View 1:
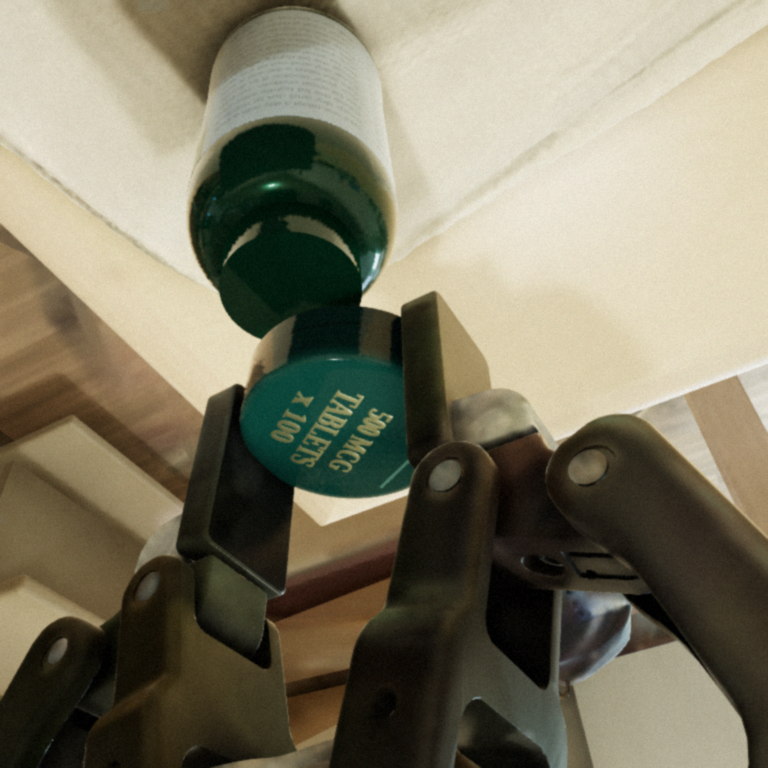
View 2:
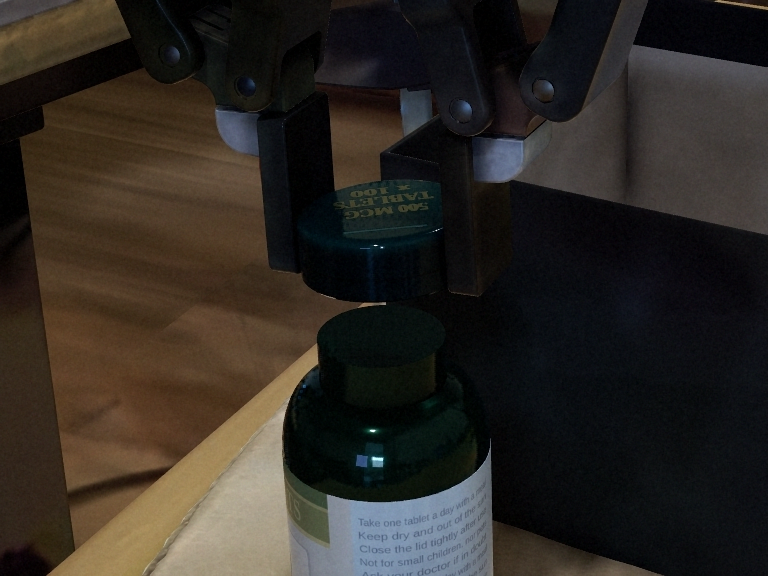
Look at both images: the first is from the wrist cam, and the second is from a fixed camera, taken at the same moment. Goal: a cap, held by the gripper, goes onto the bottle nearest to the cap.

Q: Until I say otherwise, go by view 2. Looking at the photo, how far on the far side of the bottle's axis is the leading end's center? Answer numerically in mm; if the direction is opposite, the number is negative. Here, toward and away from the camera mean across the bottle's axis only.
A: -12.2

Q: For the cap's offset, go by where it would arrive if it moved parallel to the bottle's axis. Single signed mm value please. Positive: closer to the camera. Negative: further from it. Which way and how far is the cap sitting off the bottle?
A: 12.2

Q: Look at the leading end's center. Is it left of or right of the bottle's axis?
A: Right

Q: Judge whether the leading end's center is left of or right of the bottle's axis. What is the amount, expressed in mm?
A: 2.7 mm right

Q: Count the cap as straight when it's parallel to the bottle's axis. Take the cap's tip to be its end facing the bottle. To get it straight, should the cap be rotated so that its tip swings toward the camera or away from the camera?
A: Away from the camera

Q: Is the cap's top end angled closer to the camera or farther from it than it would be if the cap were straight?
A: It's angled farther from the camera.
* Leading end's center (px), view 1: [351, 383]
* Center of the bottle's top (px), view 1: [291, 292]
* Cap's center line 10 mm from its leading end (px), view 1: [348, 421]
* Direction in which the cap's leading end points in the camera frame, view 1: [0.03, -0.71, 0.71]
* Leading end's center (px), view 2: [389, 267]
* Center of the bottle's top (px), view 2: [381, 335]
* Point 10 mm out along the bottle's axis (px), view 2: [379, 298]
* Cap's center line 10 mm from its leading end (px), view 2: [385, 226]
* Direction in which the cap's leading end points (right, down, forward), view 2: [0.09, 0.91, 0.39]
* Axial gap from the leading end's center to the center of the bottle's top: 24.2 mm
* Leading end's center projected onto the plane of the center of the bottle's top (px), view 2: [393, 360]
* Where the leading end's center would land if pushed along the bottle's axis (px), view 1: [347, 305]

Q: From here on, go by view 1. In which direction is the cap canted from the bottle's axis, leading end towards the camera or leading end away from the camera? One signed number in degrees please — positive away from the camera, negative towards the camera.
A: -0.4
